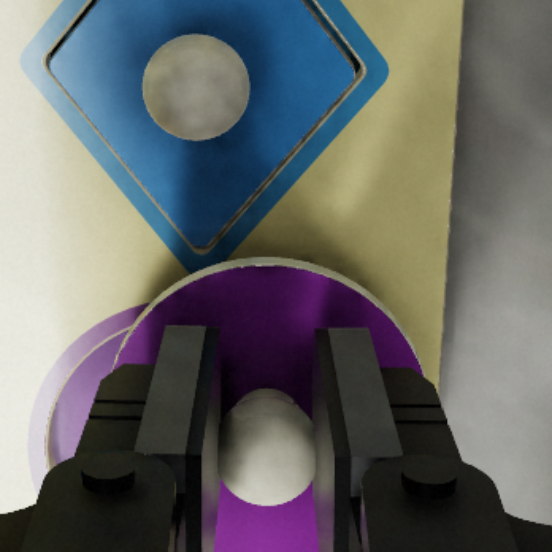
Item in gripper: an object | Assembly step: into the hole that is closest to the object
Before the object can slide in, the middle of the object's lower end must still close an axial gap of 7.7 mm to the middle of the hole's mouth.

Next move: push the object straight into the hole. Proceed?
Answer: Not yet. Swing the object's back end 6 degrees away from the camera, pivoting on its leading end. Shift the object 9 mm left and 13 mm away from the camera. Then slide it straight in.
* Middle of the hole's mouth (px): [199, 456]
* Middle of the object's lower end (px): [267, 410]
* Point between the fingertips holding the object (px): [266, 425]
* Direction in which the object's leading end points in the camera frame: [0.05, -0.16, 0.99]
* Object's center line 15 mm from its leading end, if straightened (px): [264, 477]
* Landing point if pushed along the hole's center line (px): [268, 380]
